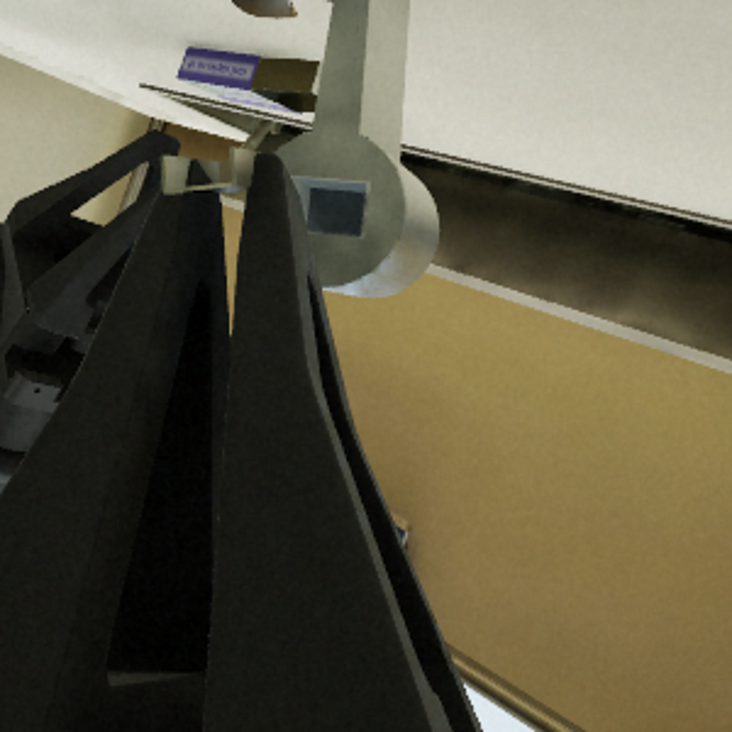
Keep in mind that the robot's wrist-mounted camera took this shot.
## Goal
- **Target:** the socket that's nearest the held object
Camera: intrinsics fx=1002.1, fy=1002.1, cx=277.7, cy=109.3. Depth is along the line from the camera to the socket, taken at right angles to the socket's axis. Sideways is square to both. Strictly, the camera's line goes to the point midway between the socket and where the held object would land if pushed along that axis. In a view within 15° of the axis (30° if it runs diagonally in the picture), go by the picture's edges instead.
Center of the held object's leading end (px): (246, 174)
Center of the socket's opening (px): (325, 206)
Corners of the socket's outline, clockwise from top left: (292, 177), (367, 184), (361, 237), (285, 229)
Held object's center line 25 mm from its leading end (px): (198, 170)
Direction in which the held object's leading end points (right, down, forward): [0.20, 0.08, 0.98]
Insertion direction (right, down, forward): [0.31, 0.22, 0.93]
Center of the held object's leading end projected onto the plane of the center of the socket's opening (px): (316, 206)
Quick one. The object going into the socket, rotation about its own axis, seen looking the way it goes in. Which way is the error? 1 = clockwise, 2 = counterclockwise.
2
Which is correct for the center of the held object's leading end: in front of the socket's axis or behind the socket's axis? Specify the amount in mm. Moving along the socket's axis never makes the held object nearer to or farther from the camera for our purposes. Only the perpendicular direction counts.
Behind, 1.6 mm
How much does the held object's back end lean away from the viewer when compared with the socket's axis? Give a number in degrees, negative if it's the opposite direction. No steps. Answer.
-10
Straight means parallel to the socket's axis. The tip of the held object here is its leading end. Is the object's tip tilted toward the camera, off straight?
No.
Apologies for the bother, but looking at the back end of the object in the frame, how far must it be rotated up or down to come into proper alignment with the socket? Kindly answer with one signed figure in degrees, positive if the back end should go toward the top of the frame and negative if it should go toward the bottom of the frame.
+5°
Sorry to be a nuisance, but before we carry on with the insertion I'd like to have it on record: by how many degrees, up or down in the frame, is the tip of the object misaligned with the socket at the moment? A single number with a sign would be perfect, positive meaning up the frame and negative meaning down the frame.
+5°
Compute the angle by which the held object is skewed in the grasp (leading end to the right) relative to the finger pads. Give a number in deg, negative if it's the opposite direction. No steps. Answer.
0
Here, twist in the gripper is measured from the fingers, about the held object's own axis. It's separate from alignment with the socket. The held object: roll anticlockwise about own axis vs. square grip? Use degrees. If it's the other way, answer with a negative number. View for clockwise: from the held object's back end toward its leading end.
1
